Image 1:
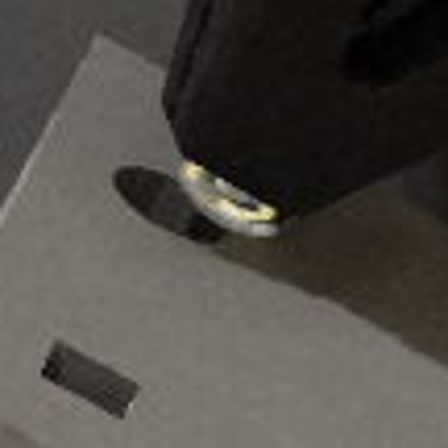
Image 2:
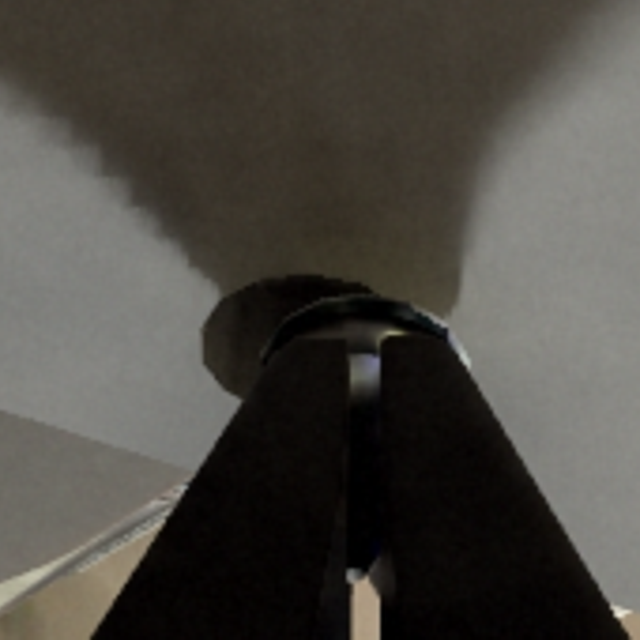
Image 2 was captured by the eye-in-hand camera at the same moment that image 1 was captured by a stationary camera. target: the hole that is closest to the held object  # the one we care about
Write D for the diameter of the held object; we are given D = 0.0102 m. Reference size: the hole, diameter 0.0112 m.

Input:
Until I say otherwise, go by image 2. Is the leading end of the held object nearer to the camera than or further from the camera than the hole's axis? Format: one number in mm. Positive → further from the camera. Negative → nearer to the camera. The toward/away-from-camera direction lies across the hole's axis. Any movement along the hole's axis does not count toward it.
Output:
-3.3
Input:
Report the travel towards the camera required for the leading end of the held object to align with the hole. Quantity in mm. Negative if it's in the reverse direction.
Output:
-3.3
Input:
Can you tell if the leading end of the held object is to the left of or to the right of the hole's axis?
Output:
Right
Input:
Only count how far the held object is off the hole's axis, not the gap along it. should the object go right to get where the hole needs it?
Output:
no
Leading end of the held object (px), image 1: (224, 210)
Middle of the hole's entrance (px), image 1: (171, 205)
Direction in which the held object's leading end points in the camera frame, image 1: [-0.47, 0.79, 0.39]
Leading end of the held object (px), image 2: (365, 346)
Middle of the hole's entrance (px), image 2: (309, 348)
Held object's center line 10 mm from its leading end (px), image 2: (356, 521)
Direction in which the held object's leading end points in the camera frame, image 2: [0.02, -0.62, 0.78]
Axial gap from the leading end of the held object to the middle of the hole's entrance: 2.4 mm
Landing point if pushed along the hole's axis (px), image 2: (367, 308)
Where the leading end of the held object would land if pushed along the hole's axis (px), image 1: (211, 233)
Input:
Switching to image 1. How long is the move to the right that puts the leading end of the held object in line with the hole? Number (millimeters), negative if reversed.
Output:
-4.2
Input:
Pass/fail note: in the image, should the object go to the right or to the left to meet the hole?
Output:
To the left
